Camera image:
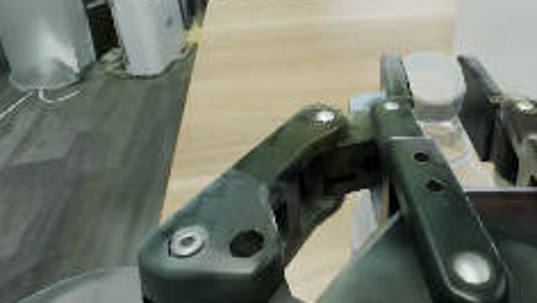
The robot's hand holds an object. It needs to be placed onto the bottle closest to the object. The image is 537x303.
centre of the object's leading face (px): (428, 94)
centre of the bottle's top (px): (437, 117)
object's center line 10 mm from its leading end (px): (432, 77)
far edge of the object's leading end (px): (431, 70)
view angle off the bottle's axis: 54°
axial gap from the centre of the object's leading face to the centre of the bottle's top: 11.5 mm
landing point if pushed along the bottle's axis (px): (426, 120)
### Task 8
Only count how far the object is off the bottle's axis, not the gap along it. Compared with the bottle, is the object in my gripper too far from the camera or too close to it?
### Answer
It's too close to the camera.
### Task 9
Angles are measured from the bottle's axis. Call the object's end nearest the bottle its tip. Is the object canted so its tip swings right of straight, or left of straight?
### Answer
Left
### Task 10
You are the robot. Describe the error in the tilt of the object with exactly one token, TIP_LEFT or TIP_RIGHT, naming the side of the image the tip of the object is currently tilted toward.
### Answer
TIP_LEFT
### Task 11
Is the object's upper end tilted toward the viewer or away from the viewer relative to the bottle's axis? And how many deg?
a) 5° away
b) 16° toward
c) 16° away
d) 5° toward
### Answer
b
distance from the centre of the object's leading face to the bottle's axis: 4.9 mm
